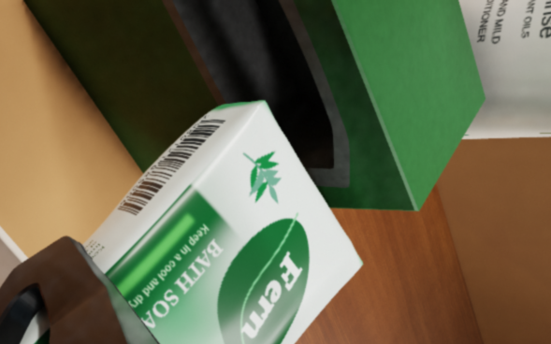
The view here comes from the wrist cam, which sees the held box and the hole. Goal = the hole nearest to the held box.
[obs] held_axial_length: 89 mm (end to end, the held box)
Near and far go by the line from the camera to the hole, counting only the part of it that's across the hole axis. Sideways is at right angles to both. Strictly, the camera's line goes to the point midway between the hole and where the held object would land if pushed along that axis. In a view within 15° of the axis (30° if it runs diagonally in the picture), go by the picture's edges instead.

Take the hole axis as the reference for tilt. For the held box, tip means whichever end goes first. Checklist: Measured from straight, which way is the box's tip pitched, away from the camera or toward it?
The tip is pitched 14° toward the camera.

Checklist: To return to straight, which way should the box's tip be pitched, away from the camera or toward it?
The tip should be pitched 14° away from the camera.

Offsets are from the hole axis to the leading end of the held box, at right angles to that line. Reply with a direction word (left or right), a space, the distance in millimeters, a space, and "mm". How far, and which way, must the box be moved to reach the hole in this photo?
left 24 mm

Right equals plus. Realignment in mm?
-24 mm

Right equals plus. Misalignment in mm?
24 mm

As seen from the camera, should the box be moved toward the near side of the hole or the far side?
near

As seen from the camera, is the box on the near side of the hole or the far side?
far

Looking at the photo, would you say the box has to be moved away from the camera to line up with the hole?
No
